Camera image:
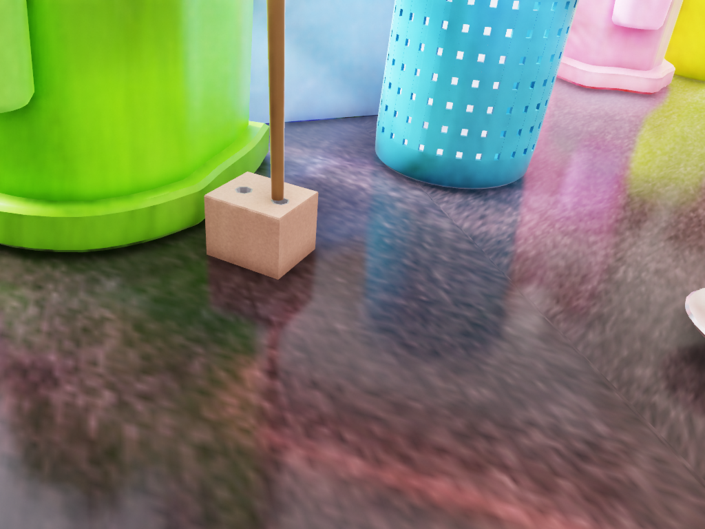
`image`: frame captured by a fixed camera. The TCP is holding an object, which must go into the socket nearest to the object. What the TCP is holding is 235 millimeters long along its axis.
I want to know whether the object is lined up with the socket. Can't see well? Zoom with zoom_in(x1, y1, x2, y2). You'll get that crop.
zoom_in(230, 130, 330, 230)
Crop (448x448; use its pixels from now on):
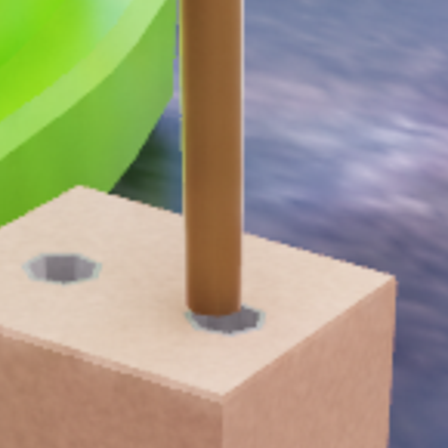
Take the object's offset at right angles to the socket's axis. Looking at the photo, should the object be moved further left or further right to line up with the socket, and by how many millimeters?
Further right, 1 mm
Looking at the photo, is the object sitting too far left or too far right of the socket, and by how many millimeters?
Too far left, 1 mm
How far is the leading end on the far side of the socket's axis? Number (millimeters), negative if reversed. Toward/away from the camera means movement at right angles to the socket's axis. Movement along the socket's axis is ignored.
1
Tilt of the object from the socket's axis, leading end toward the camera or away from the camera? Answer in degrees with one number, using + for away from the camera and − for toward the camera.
-4
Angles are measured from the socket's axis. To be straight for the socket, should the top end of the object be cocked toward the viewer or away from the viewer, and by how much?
Toward the viewer, 4°
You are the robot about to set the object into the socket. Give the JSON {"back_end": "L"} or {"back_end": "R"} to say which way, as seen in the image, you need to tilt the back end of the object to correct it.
{"back_end": "R"}
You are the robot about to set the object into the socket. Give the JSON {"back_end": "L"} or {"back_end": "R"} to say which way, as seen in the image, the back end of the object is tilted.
{"back_end": "L"}
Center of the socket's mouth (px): (225, 317)
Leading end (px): (214, 306)
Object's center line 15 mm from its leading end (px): (213, 123)
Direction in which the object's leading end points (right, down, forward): [-0.05, 0.89, 0.46]
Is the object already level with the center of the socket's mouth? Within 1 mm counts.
Yes
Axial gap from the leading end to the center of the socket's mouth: 0 mm
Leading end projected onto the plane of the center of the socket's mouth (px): (214, 310)
